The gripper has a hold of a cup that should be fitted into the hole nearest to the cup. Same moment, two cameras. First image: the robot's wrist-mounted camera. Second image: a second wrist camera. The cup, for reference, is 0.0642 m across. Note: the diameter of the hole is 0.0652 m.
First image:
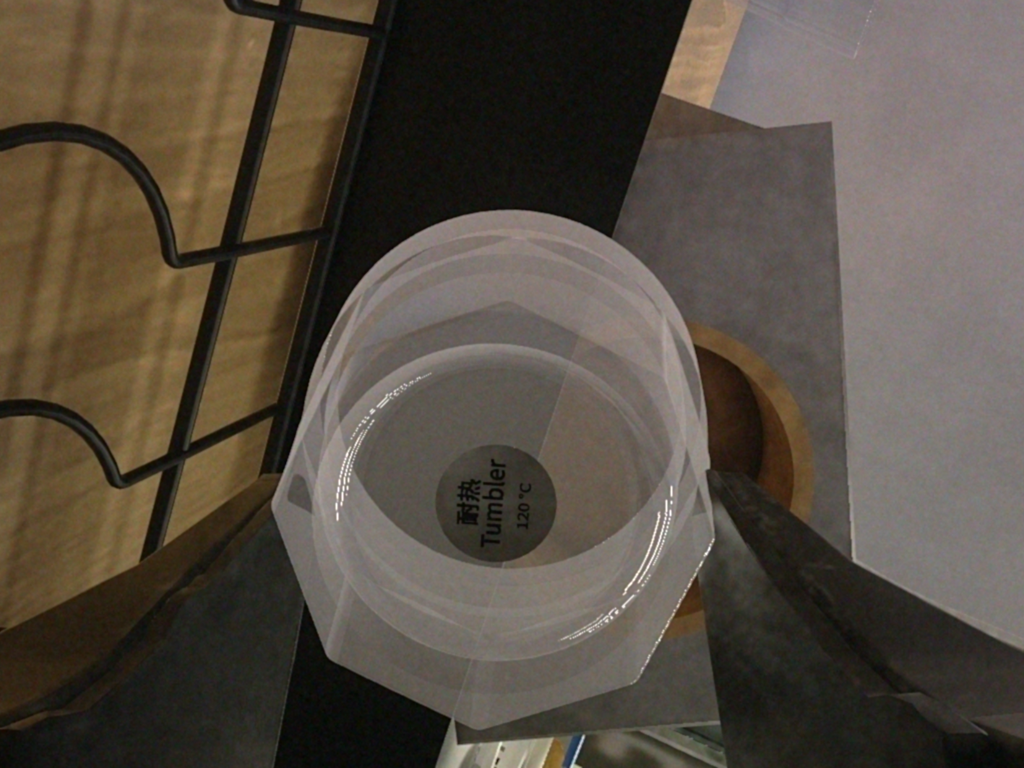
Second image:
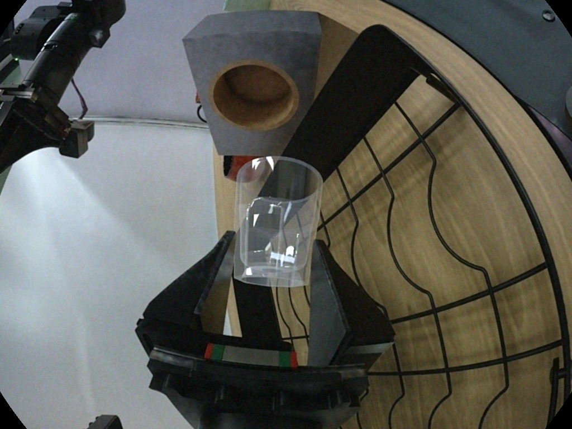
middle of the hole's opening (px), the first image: x=646, y=482
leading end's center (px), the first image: x=509, y=402
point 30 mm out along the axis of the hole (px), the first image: x=658, y=520
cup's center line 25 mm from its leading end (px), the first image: x=505, y=432
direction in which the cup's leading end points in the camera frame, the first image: [0.02, -0.16, 0.99]
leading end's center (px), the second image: x=279, y=183
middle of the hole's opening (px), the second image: x=252, y=99
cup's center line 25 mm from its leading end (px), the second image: x=277, y=213
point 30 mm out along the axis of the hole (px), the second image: x=246, y=123
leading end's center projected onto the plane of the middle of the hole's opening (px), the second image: x=284, y=127
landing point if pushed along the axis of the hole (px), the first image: x=518, y=351

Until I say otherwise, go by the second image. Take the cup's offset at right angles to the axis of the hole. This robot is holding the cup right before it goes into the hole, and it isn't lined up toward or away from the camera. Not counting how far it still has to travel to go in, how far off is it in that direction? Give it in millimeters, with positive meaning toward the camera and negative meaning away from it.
-27.6 mm

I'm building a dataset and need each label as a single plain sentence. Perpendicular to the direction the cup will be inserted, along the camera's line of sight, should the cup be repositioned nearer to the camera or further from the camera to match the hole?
It should be repositioned nearer to the camera.

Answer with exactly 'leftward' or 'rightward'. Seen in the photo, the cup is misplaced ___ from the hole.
rightward

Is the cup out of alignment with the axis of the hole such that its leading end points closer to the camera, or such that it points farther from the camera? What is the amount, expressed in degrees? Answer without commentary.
0.6° closer

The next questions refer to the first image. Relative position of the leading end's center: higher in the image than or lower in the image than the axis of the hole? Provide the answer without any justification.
higher

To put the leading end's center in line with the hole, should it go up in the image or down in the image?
down
